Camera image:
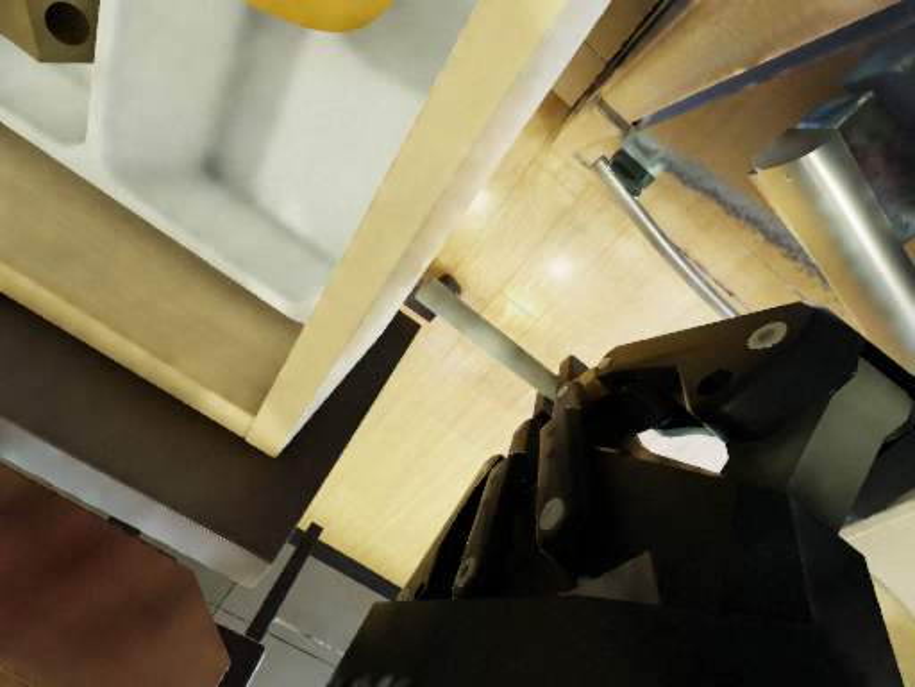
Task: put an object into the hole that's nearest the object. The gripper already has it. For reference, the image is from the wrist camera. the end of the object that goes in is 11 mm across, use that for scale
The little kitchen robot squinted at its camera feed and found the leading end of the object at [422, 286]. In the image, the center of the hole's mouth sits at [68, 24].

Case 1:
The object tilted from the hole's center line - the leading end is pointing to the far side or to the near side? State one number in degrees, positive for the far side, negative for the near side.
4
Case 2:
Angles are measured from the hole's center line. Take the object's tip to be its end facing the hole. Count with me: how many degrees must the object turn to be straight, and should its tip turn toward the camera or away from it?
4 degrees, toward the camera.
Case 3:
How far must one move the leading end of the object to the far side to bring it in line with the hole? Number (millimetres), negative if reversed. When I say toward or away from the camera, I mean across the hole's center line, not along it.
-1.8
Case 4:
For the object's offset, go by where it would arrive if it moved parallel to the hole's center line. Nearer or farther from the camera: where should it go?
nearer
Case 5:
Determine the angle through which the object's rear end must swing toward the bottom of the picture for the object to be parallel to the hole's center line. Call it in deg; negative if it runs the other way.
0
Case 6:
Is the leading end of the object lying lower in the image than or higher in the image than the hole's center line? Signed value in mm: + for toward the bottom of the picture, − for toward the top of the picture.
-4.5
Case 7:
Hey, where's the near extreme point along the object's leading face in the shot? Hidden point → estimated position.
[421, 285]
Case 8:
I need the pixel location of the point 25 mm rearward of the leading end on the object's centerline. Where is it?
[472, 325]
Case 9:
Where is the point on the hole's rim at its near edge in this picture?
[47, 8]
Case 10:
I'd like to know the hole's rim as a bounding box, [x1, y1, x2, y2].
[44, 1, 89, 45]
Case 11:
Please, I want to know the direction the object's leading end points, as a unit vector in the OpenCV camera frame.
[-0.79, -0.61, -0.10]
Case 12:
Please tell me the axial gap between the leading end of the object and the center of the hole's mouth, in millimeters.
137.6
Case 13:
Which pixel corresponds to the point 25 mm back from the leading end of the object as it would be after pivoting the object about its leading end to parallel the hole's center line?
[471, 325]
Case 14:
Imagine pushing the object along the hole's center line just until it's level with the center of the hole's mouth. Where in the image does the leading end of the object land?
[82, 17]
